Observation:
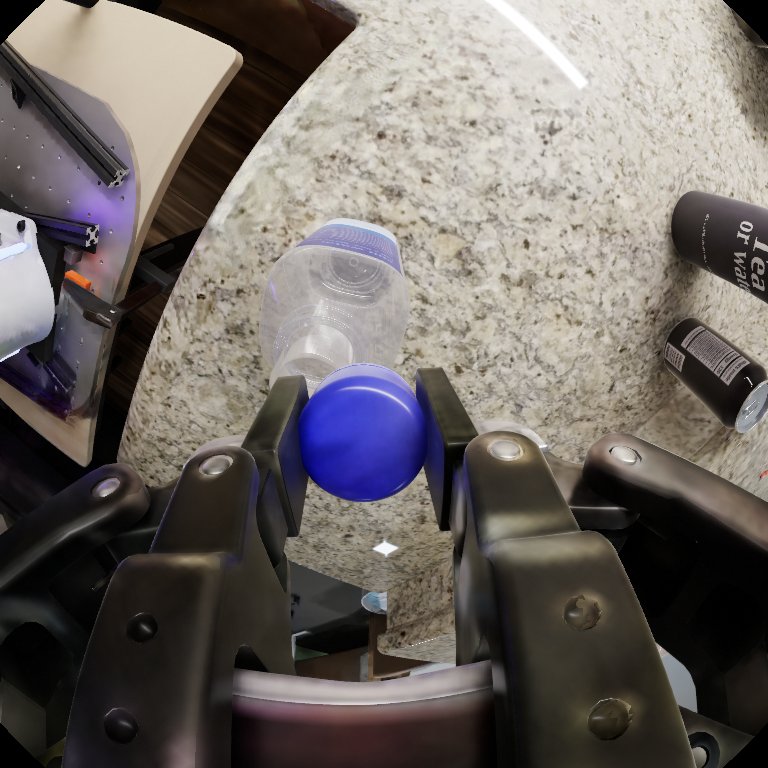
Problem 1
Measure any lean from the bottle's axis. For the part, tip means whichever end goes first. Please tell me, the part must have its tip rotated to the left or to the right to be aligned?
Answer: To the left.
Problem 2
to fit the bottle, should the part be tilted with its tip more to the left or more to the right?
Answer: left
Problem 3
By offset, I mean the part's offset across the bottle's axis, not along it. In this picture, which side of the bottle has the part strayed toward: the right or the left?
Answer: It has strayed toward the right.
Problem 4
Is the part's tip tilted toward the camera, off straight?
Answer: No.
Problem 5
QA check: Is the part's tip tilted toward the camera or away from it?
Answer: The tip is tilted 22° away from the camera.
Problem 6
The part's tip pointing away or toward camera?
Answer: away
